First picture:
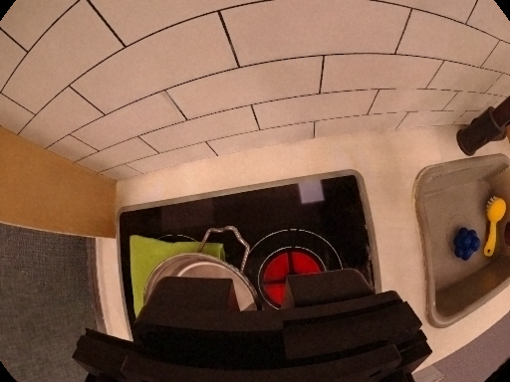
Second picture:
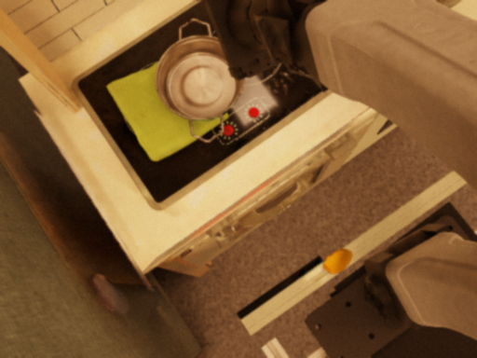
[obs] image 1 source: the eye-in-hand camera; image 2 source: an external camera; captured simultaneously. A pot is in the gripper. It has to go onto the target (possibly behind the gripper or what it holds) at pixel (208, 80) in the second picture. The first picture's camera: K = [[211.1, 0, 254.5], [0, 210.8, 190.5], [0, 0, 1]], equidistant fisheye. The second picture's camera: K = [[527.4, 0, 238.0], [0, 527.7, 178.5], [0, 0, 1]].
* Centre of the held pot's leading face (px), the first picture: (210, 306)
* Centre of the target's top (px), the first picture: (229, 291)
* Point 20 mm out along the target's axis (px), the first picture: (222, 296)
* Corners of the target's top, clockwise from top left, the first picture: (118, 212), (355, 172), (377, 354), (137, 357)
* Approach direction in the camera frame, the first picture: [0.17, 0.24, 0.96]
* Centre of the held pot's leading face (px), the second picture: (202, 86)
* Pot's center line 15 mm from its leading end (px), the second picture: (201, 81)
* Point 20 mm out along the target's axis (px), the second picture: (207, 73)
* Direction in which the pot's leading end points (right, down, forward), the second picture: [0.03, 0.19, 0.98]
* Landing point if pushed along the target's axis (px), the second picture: (203, 92)
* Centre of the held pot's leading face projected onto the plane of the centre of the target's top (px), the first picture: (217, 301)
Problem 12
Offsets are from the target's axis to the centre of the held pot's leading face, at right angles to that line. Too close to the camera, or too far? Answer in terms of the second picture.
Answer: Too close.
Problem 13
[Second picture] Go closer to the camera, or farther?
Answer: Farther.
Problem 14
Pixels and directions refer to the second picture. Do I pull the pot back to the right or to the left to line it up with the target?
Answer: right
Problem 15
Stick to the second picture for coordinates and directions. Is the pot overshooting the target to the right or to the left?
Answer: left
